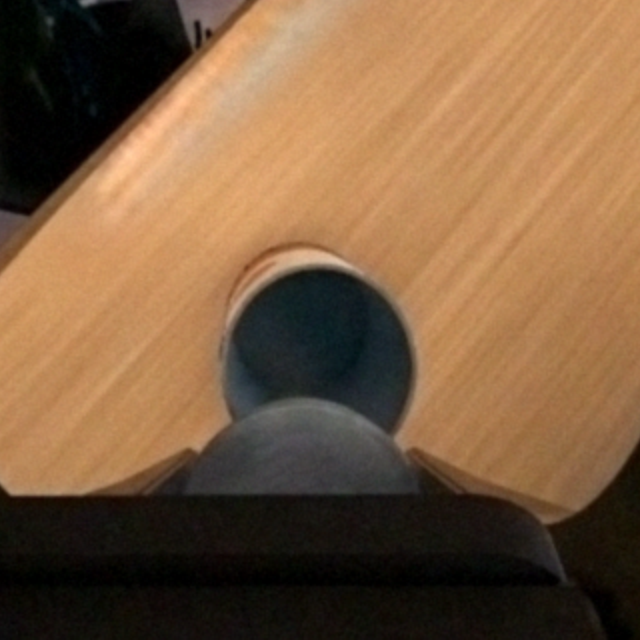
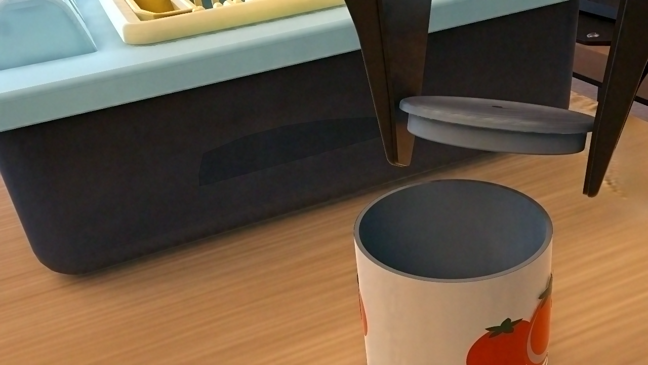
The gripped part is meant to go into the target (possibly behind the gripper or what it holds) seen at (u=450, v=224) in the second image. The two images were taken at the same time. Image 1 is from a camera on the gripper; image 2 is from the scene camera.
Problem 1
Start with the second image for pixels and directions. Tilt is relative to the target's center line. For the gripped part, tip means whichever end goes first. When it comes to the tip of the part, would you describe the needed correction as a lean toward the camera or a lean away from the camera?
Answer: Away

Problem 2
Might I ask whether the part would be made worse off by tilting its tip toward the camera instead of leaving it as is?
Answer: Yes

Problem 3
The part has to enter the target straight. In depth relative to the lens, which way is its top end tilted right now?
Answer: Away from the lens

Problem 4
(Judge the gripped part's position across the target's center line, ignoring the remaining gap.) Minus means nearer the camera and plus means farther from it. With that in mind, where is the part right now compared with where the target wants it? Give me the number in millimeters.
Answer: +18.7 mm

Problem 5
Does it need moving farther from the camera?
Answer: No.

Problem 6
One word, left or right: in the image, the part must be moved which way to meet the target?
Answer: left

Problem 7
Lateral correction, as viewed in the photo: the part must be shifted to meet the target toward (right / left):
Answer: Left

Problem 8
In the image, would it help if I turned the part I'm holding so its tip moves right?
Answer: Yes

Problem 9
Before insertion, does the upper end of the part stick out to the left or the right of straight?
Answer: right

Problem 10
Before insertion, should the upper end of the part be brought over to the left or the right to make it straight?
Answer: left
